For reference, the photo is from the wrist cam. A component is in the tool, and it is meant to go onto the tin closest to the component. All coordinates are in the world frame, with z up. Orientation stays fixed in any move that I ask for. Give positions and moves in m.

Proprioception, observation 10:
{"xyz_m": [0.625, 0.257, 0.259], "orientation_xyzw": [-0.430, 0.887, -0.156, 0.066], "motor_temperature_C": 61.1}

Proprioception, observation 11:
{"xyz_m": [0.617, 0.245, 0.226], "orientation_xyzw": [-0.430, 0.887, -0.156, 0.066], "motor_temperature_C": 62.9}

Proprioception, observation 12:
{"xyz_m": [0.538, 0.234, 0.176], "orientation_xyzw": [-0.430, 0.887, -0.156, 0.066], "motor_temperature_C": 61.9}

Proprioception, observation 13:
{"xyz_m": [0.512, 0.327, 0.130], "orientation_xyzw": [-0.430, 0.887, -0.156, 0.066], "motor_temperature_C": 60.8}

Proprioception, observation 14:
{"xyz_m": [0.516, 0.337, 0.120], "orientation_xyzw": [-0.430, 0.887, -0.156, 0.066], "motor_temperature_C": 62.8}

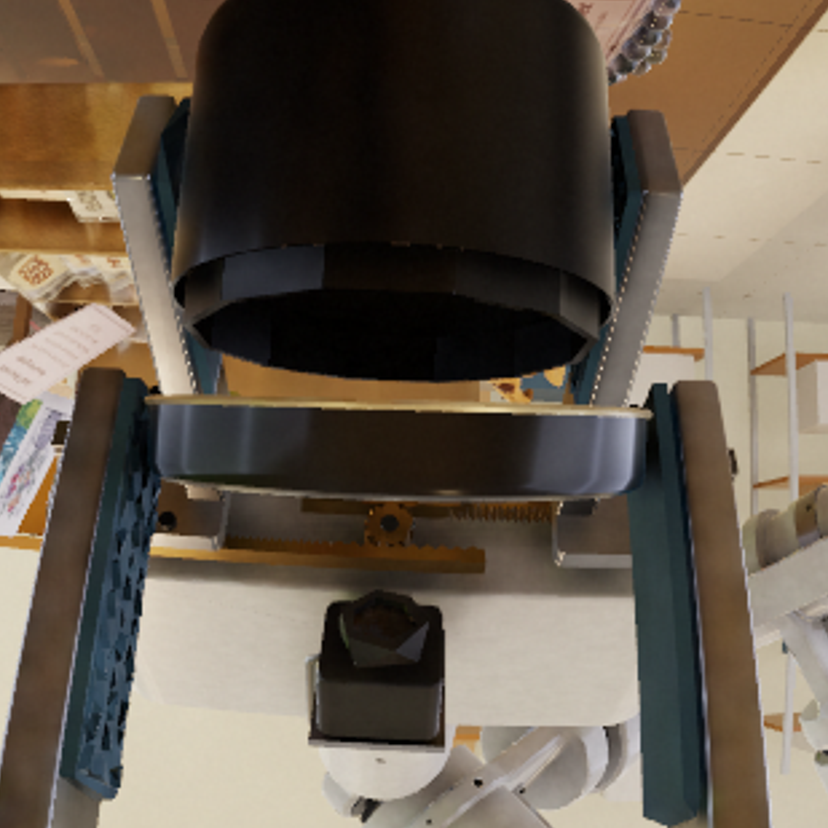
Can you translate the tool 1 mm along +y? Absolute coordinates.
[0.516, 0.338, 0.120]
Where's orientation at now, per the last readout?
[-0.430, 0.887, -0.156, 0.066]
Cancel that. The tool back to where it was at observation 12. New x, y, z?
[0.538, 0.234, 0.176]
